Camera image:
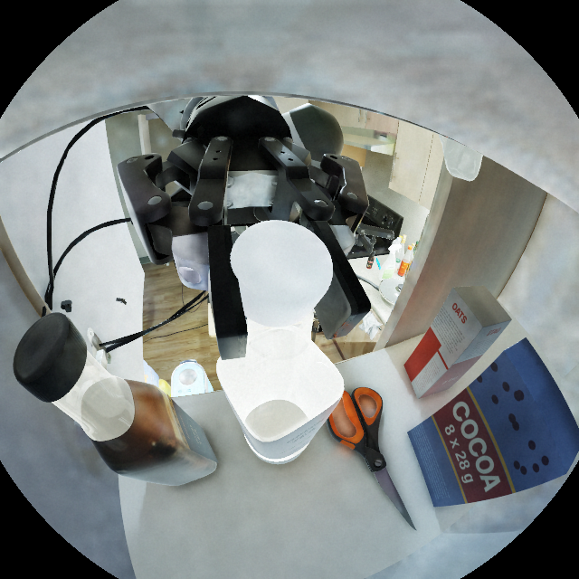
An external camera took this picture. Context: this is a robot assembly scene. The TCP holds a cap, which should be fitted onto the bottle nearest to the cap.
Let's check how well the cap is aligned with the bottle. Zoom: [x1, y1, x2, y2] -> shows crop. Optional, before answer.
[200, 230, 370, 400]
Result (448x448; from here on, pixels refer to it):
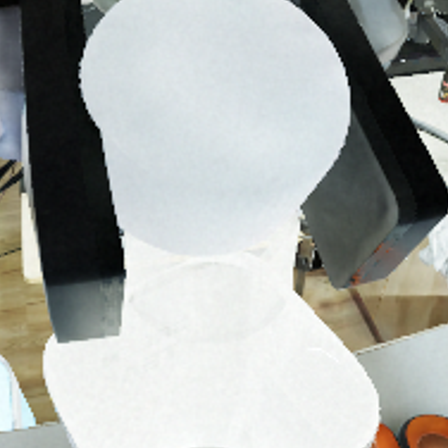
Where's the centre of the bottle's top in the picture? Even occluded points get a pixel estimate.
(208, 209)
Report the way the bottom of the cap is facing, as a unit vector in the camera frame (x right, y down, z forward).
[-0.22, 0.47, 0.86]
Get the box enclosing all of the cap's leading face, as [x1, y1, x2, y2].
[78, 53, 306, 258]
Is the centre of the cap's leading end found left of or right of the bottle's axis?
left
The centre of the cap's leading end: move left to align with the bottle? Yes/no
no
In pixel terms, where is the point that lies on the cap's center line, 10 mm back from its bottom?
(210, 104)
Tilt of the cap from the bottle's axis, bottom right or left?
left
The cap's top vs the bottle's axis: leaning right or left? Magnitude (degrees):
10° right
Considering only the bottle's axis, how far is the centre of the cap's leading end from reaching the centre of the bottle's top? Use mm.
9.1 mm
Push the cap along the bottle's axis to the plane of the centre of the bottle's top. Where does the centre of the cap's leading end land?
(196, 196)
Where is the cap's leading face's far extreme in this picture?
(203, 54)
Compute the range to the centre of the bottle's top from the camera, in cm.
8.3 cm
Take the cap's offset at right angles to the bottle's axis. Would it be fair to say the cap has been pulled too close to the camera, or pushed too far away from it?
pushed
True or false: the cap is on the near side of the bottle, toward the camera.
False
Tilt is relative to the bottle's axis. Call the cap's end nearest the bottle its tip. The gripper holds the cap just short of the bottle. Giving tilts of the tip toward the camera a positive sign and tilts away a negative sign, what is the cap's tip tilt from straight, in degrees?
-21°
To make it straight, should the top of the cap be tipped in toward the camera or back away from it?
It should be tipped 21 degrees back away from the camera.
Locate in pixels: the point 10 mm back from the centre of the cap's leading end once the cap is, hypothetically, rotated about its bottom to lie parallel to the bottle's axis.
(195, 82)
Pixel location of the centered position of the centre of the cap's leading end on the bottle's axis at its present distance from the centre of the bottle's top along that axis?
(208, 158)
